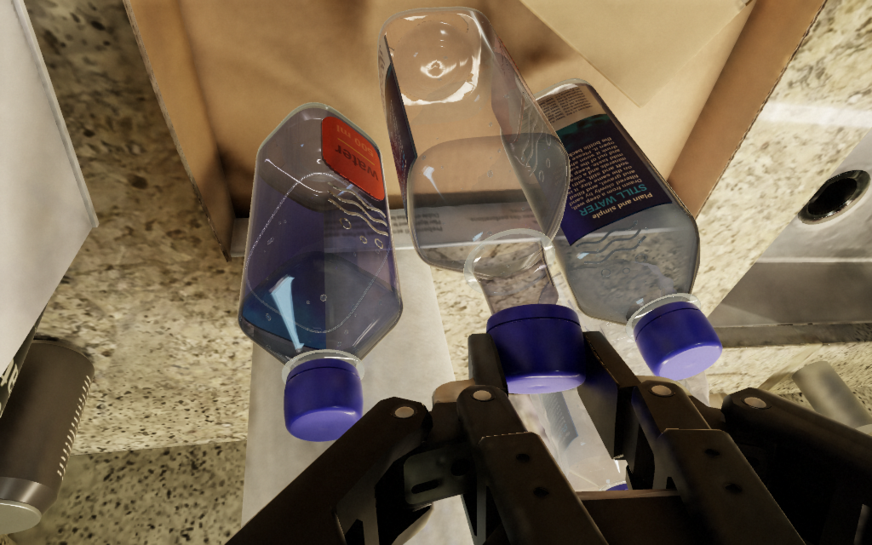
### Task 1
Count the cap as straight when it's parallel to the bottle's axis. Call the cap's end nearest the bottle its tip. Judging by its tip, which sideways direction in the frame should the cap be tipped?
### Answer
Left

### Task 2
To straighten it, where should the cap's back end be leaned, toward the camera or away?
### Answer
It should be leaned toward the camera.

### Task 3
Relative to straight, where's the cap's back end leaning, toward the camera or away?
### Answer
It's leaning away from the camera.

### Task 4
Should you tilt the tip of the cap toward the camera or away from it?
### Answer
away
